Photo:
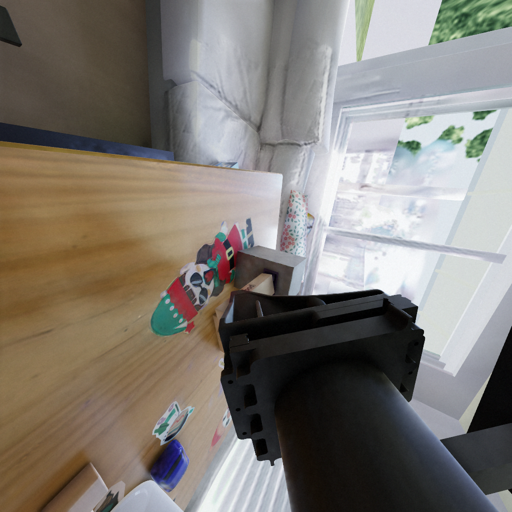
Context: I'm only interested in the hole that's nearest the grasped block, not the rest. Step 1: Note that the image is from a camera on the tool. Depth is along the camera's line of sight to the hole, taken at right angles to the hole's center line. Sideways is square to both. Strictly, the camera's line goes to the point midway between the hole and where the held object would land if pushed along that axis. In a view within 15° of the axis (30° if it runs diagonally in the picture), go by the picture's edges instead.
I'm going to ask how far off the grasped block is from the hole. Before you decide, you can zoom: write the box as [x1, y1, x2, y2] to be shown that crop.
[220, 230, 320, 330]
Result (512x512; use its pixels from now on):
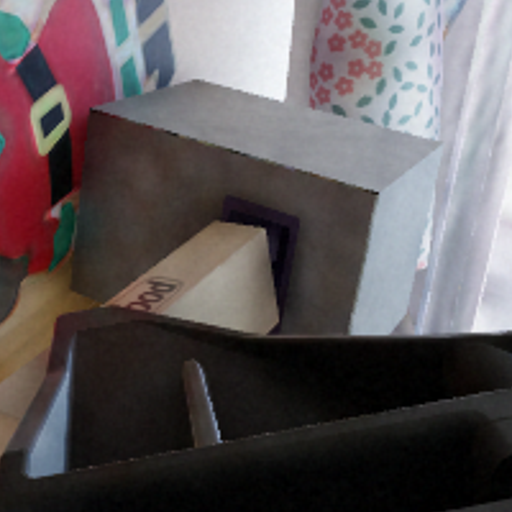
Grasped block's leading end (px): (247, 270)
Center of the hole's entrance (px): (251, 268)
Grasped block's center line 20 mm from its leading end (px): (198, 313)
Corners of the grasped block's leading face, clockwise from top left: (214, 219), (267, 227), (280, 322), (229, 310)
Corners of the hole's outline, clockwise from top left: (230, 208), (290, 228), (272, 328), (214, 305)
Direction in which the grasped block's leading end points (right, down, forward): [0.58, -0.35, 0.73]
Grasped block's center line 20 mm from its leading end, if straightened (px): (207, 299)
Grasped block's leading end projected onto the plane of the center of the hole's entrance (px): (257, 263)

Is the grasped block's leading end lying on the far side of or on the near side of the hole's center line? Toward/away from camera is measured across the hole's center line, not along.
Near side

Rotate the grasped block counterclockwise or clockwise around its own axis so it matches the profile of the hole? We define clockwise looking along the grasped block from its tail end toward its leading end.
Clockwise

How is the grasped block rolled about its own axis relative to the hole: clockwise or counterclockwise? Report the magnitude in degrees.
Counterclockwise, 13°

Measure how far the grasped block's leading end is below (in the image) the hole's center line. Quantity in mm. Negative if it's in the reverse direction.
-0.1

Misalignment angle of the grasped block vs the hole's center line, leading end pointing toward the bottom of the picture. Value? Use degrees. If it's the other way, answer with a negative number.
-4

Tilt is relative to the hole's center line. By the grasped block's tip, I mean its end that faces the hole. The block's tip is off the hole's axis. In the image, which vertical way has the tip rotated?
Up

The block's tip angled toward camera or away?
toward

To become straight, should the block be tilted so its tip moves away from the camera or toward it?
It should be tilted so its tip moves away from the camera.
